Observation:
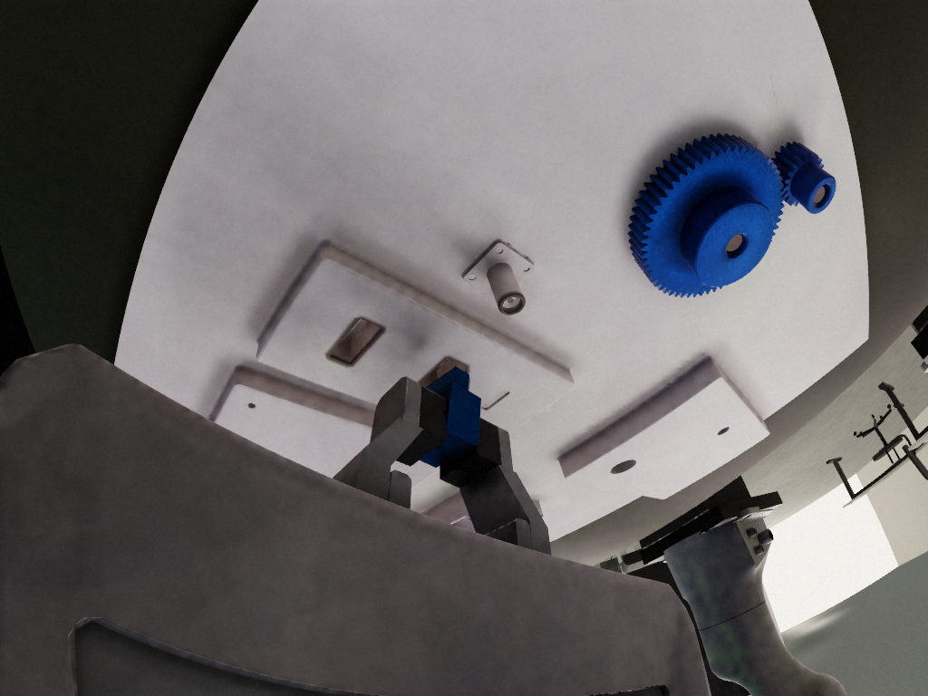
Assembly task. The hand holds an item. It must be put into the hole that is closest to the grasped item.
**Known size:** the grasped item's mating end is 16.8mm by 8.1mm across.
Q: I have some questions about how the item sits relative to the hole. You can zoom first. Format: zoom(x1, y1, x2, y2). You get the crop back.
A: zoom(360, 240, 590, 470)
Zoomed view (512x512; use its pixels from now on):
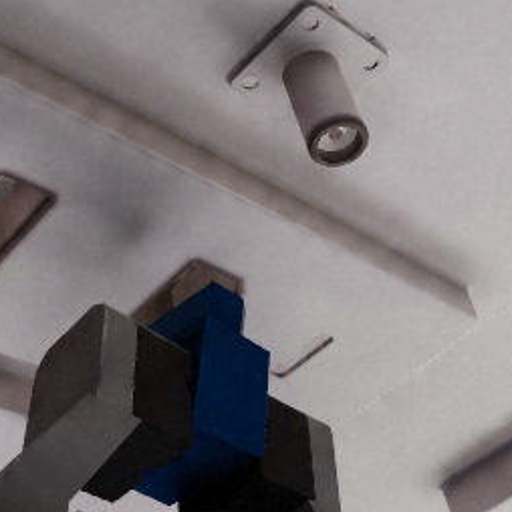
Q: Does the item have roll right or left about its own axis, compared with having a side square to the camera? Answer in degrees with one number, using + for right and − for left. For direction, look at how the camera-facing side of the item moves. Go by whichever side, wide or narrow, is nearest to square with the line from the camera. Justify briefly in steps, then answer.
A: Across its leading end, its midline runs from (177, 304) to (218, 328)
Square to the camera, that would run from (172, 313) to (224, 320)
So it's rolled about 34° right
So: 34
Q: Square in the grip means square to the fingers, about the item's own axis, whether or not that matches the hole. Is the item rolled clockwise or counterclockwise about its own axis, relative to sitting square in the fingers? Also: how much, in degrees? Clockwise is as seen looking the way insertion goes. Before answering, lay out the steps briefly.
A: Across its leading end, its midline runs from (177, 304) to (218, 328)
Square in the fingers, that would run from (177, 304) to (218, 328)
So it's rolled about 0°
So: 0°
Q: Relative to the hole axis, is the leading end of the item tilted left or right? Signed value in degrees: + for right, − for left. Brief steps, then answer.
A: Leading end at (198, 316)
20 mm back along its center line: (183, 432)
If it were straight, that would be at (220, 430)
The difference has a component of 36.4 px left
At about 7.28 px/mm, that's 36.4 / 7.28 = 5.0 mm
Its rear end leans asin(5.0 / 20) = 14° that way, so its leading end points right
So: 14
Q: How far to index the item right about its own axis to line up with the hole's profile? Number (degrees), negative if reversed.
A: 1
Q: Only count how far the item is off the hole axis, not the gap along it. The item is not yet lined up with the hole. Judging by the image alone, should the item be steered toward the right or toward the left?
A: Toward the left
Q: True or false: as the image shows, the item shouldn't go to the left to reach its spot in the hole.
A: False
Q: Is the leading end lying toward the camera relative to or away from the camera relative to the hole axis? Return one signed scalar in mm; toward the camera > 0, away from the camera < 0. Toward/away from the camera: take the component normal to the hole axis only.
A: 11.6
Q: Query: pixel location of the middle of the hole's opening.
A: (183, 309)
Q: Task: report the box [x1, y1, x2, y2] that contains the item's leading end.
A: [145, 282, 245, 344]
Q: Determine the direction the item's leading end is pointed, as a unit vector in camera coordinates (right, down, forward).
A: [0.08, -0.74, 0.66]
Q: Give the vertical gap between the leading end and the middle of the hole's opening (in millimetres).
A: 10.9
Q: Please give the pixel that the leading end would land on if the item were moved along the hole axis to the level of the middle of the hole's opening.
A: (188, 262)
